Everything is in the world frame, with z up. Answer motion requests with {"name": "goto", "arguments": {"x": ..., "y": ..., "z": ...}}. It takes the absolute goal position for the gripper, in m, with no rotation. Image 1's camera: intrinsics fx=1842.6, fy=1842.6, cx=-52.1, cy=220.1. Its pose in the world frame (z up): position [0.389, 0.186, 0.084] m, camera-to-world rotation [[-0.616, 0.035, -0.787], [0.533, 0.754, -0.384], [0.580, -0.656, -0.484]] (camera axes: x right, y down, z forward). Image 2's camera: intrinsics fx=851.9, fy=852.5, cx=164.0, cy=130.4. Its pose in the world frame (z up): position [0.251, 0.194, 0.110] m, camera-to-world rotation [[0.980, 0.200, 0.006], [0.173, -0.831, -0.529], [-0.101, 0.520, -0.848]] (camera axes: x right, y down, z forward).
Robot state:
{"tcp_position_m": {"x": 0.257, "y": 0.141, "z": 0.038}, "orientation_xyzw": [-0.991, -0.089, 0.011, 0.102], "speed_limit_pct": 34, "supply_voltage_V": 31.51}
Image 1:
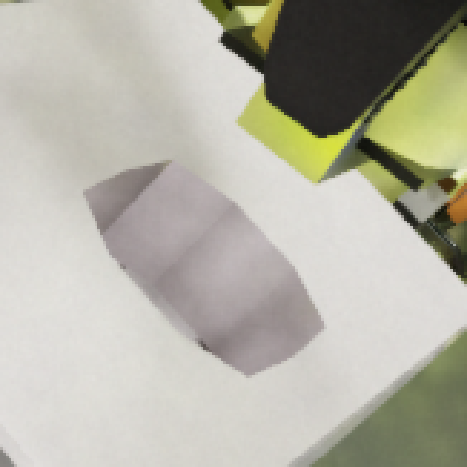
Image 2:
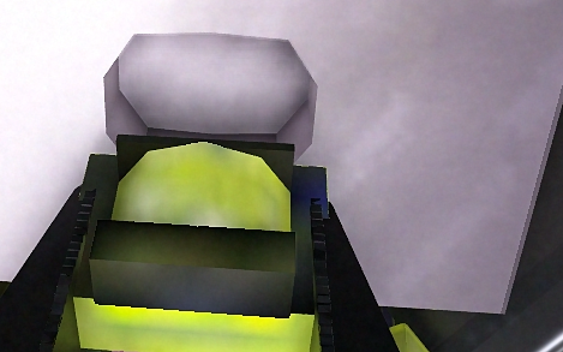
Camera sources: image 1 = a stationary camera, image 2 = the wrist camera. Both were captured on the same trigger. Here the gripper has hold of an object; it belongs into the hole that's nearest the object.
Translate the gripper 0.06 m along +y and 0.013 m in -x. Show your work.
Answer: Now at {"x": 0.257, "y": 0.141, "z": 0.038}
Move by {"x": -0.013, "y": 0.060, "z": 0.000}
x: 0.257 - 0.013 = 0.244
y: 0.141 + 0.060 = 0.201
z: 0.038 + 0.000 = 0.038
=> {"name": "goto", "arguments": {"x": 0.244, "y": 0.201, "z": 0.038}}

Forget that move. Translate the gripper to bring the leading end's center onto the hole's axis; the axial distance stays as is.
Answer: {"name": "goto", "arguments": {"x": 0.256, "y": 0.141, "z": 0.038}}

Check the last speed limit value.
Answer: 34%
